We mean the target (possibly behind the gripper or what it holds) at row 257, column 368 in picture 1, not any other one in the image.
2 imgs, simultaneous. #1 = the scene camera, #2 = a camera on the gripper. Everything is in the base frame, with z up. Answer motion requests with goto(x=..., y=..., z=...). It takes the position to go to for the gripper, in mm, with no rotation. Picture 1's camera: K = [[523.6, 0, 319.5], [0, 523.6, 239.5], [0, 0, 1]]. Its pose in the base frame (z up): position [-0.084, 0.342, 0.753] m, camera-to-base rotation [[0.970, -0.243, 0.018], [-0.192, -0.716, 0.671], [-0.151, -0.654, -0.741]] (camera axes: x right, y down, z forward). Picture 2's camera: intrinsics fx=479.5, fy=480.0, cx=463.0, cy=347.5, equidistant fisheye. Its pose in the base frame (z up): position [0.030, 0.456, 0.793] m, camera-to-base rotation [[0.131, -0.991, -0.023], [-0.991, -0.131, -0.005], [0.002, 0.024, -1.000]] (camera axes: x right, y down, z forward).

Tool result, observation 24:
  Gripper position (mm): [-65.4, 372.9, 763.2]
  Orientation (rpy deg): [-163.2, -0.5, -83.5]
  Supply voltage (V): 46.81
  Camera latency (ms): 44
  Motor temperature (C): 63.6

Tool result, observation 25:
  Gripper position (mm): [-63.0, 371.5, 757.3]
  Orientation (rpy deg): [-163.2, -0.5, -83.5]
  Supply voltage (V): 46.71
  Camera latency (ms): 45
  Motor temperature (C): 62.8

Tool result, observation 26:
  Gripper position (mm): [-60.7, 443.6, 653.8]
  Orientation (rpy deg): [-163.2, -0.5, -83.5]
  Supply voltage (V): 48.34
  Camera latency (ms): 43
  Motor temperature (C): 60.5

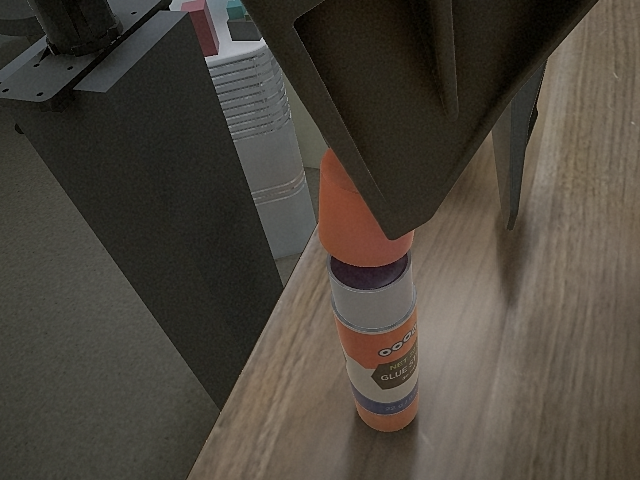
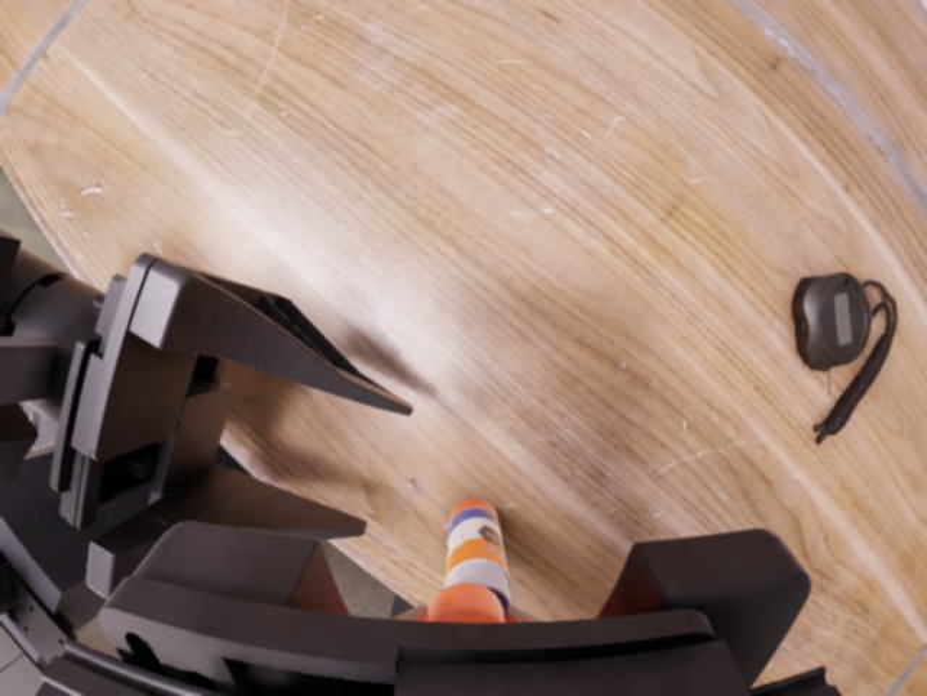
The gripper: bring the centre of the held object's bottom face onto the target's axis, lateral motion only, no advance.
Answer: goto(x=-61.6, y=438.4, z=653.8)
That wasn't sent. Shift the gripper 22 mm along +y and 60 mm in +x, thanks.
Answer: goto(x=-0.7, y=465.6, z=653.8)
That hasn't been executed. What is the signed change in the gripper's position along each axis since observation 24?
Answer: [4.7, 70.7, -109.4]
